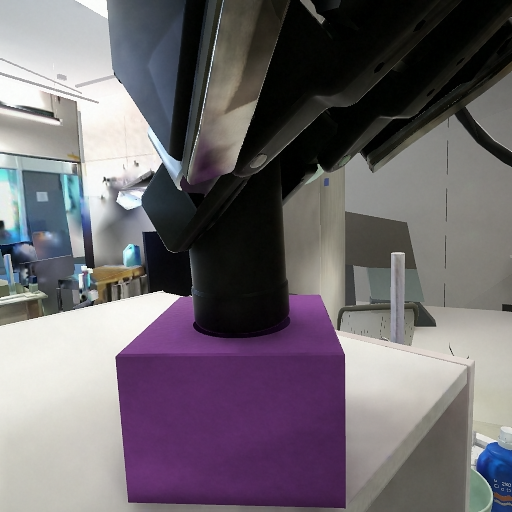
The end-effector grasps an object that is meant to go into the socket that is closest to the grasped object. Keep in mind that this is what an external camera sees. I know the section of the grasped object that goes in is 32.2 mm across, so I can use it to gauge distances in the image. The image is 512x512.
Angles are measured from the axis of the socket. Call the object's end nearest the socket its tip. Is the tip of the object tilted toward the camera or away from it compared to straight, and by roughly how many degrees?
Away from the camera, 3°

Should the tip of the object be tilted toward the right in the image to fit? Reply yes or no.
no
